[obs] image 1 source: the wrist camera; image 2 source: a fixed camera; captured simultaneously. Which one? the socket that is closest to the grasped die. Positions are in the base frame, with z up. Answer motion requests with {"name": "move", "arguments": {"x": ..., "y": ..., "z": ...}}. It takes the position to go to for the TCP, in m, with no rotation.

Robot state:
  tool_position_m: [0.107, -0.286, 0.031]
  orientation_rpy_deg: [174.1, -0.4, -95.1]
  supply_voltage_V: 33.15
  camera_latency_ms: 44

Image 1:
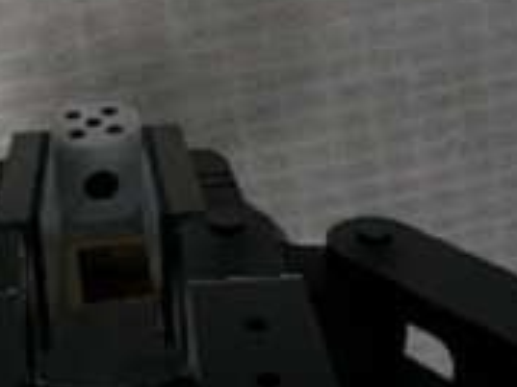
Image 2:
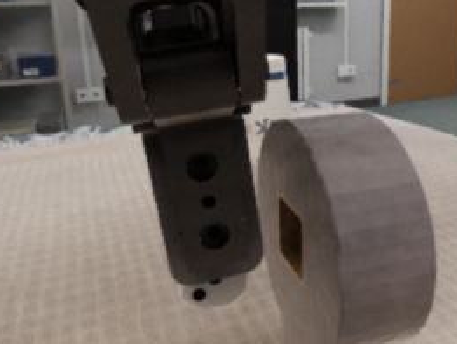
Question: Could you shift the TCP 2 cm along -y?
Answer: {"name": "move", "arguments": {"x": 0.107, "y": -0.306, "z": 0.031}}
